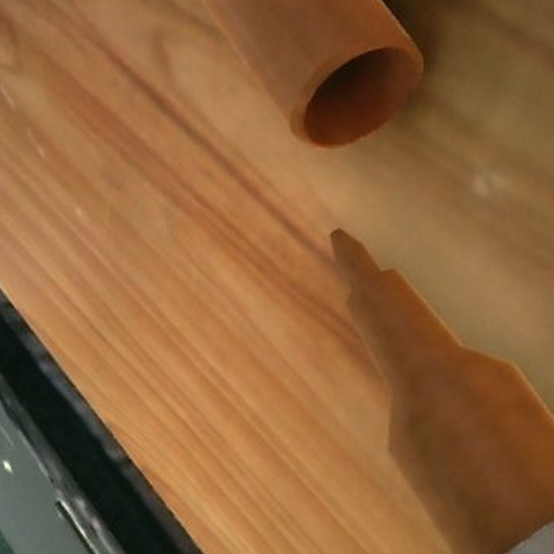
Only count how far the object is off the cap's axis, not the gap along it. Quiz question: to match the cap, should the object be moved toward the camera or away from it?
Away from it
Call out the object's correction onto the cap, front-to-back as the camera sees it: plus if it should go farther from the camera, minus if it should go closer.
+5.6 mm
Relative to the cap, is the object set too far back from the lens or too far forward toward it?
Too far forward toward the lens, 5.6 mm.
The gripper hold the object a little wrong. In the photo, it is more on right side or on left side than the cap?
Left side
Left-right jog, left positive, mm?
-7.5 mm
